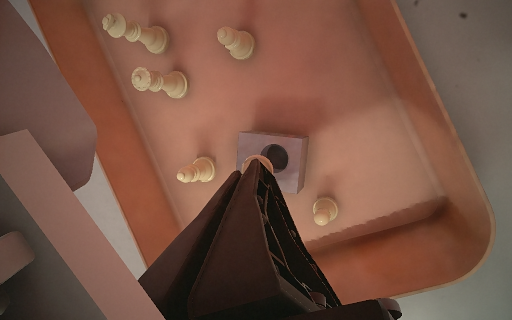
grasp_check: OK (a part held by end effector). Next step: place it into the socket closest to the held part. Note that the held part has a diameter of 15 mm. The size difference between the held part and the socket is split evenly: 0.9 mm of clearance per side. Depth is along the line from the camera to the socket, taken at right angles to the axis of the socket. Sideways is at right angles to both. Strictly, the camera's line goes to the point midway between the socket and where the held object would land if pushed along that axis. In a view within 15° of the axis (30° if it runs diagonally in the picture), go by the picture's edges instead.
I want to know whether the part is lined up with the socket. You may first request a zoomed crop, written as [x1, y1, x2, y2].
[210, 110, 310, 210]
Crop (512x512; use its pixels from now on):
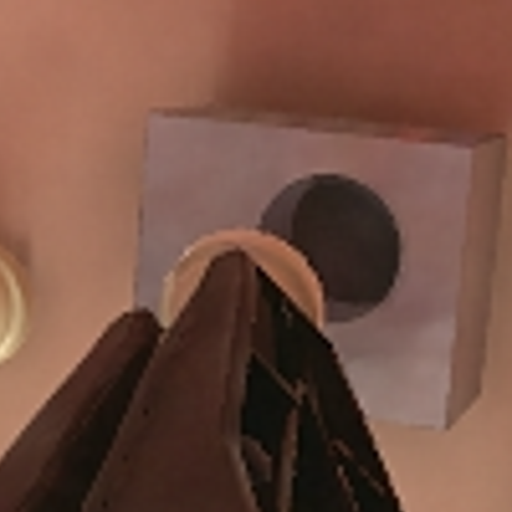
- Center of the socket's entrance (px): (327, 249)
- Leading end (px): (246, 304)
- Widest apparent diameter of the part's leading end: 161 px
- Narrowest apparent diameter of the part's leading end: 144 px
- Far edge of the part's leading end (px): (179, 334)
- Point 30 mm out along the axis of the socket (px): (243, 286)
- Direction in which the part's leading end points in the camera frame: [0.23, -0.33, 0.91]
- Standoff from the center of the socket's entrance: 31.1 mm
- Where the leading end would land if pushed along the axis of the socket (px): (333, 262)
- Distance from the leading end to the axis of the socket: 1.6 mm
